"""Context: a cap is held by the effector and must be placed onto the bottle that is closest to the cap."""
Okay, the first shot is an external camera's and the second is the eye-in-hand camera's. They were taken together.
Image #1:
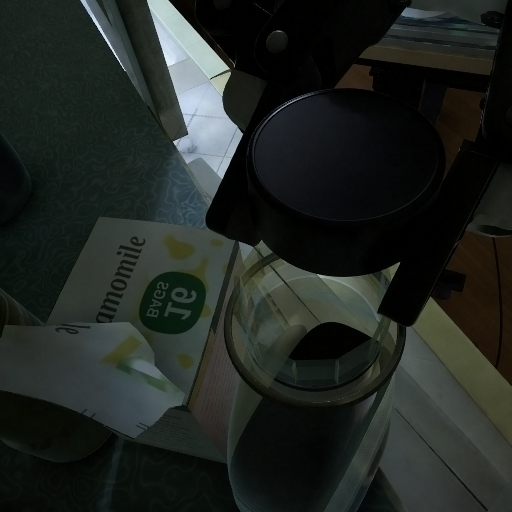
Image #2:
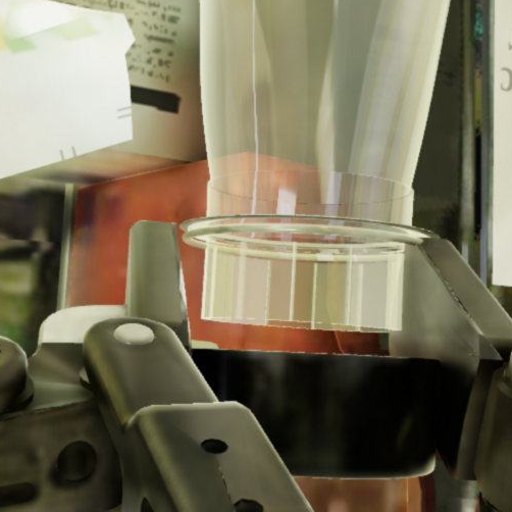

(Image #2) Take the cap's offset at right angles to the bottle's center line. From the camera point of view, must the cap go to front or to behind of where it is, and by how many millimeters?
To behind, 21.3 mm

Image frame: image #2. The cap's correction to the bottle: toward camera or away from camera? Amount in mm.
Away from camera, 21.3 mm.

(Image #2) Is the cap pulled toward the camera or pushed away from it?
pulled
